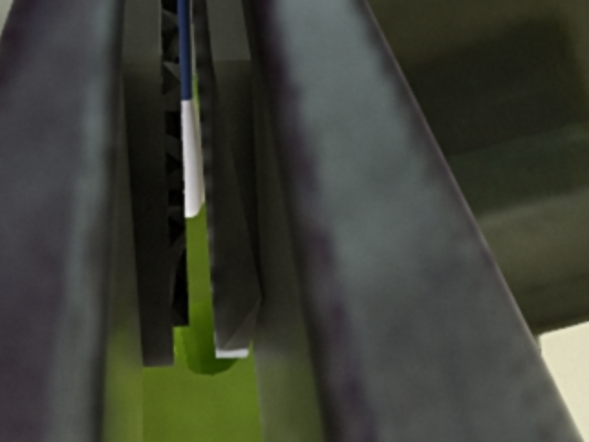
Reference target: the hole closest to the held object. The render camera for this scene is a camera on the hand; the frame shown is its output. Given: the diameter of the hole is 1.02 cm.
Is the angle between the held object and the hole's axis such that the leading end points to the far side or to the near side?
near side

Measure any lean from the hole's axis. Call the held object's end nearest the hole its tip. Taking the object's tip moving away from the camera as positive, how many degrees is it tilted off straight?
-20°

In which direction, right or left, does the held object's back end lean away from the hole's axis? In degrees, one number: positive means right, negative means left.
7

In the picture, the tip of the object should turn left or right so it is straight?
right

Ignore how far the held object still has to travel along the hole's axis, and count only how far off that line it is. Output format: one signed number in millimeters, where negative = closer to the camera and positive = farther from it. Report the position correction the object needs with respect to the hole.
2

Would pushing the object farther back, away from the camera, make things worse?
No

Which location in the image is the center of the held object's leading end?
(187,215)

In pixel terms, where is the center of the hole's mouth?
(208,336)

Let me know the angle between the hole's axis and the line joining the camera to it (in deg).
30°

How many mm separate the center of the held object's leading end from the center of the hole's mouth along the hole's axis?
29 mm

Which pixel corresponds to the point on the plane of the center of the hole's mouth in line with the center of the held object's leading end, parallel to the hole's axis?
(210,352)
